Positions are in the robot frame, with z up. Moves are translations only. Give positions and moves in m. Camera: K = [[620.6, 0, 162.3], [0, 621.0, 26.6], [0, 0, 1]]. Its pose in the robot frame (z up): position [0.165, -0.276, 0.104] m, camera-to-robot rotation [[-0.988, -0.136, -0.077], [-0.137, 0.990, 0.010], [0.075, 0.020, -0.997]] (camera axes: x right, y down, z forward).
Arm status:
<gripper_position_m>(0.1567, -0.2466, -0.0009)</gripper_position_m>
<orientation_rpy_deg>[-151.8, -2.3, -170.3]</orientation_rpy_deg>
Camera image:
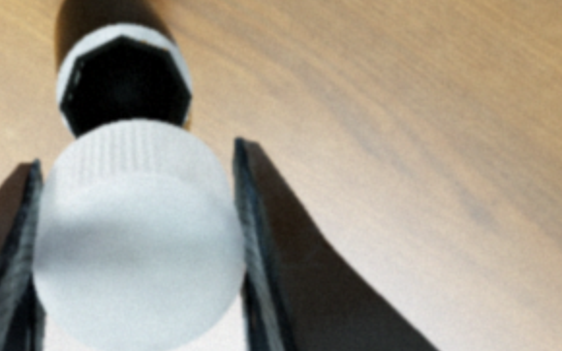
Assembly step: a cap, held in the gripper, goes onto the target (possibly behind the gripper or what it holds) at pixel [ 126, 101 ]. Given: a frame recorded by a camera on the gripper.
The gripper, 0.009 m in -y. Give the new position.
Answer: (0.1567, -0.2556, -0.0009)
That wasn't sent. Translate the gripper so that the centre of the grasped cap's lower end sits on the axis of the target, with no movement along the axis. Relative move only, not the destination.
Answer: (0.0033, -0.0141, 0.0000)
